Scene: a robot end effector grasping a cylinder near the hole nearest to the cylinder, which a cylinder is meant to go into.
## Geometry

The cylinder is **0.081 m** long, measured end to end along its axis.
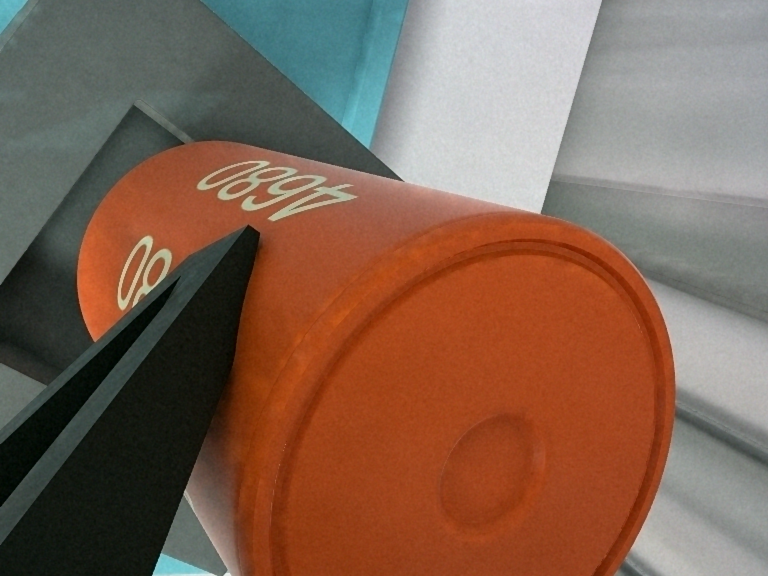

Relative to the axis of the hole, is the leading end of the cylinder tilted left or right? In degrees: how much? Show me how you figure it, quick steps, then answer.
Leading end at (216, 273)
50 mm back along its center line: (342, 364)
If it were straight, that would be at (335, 365)
The difference has a component of 6.4 px right
At about 7.58 px/mm, that's 6.4 / 7.58 = 0.8 mm
Its back end leans asin(0.8 / 50) = 1° that way, so its leading end points left
Final answer: left, 1°

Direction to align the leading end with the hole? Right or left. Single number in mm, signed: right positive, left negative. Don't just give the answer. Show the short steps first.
Leading end at (216, 273), hole at (172, 293)
Gap along the axis ≈ 8.2 mm
Pushed straight in, it lands at (203, 263)
Its miss has a component of 33.2 px right
Scale that way ≈ 5.43 px/mm
Offset = 33.2 / 5.43 = 6.1 mm
Final answer: -6.1

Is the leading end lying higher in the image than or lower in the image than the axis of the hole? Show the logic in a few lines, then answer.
Leading end at (216, 273), hole at (172, 293)
Gap along the axis ≈ 8.2 mm
Pushed straight in, it lands at (203, 263)
Its miss has a component of 26.0 px up in the image
Scale that way ≈ 5.23 px/mm
Offset = 26.0 / 5.23 = 5.0 mm
Final answer: higher

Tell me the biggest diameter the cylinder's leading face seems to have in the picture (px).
265 px

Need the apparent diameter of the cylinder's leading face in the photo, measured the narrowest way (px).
248 px

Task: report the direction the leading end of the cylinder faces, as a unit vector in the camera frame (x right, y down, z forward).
[-0.49, -0.24, 0.84]
